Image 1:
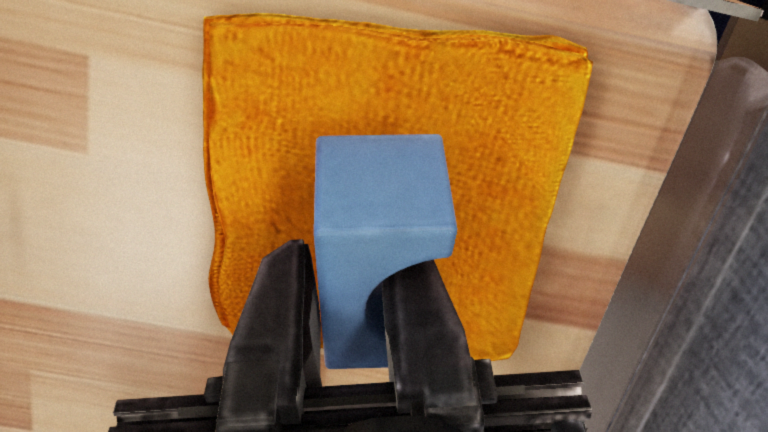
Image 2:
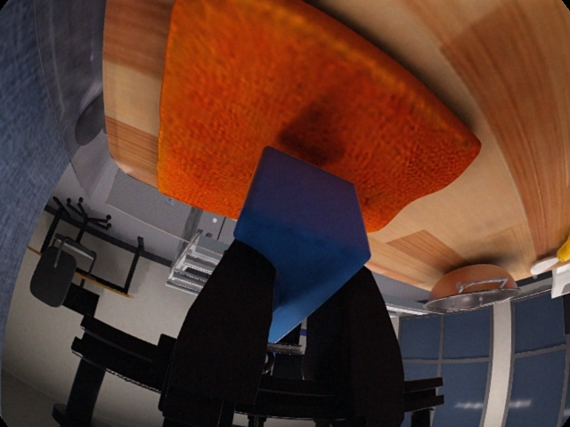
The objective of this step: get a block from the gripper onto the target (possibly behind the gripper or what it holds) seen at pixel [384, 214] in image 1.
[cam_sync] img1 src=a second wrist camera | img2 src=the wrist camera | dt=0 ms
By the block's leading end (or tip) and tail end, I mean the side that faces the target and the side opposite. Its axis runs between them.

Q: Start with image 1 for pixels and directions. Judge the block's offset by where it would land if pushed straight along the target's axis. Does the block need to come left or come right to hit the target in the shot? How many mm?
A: Right, 2.2 mm

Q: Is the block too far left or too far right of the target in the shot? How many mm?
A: Left, 2.2 mm

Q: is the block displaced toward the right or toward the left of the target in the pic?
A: toward the left

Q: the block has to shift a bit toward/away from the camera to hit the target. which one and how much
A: away, 8.3 mm

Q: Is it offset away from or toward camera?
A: Toward

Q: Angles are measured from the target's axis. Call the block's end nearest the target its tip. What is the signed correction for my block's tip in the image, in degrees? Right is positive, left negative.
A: 3°

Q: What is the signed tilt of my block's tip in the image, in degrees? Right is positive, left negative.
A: -3°

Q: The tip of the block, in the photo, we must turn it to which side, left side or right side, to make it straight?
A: right

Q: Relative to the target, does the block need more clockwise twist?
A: Yes.

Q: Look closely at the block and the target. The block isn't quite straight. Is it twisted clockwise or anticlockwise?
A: anticlockwise

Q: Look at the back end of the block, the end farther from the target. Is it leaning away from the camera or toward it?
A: Away

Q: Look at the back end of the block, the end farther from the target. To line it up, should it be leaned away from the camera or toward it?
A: Toward it

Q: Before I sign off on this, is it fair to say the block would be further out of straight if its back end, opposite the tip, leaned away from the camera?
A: Yes
